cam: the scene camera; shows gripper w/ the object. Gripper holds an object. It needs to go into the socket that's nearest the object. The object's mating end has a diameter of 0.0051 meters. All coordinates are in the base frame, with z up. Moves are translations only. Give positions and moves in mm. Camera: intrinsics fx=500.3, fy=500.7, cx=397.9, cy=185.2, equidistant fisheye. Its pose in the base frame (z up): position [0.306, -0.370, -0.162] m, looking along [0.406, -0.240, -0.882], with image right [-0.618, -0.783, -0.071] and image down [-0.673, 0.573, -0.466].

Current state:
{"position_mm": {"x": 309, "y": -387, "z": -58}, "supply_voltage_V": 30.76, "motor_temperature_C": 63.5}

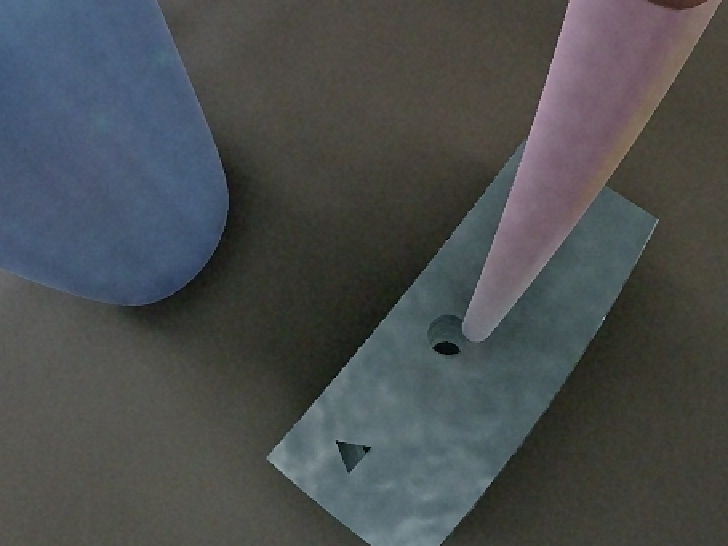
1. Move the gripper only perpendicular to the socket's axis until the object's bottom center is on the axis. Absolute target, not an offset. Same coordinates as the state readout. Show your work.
Now at {"x": 309, "y": -387, "z": -58}
Move by {"x": 2, "y": 4, "z": 0}
x: 309 + 2 = 311
y: -387 + 4 = -383
z: -58 + 0 = -58
=> {"x": 311, "y": -383, "z": -58}
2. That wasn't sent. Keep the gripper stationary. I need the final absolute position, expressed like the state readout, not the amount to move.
{"x": 309, "y": -387, "z": -58}
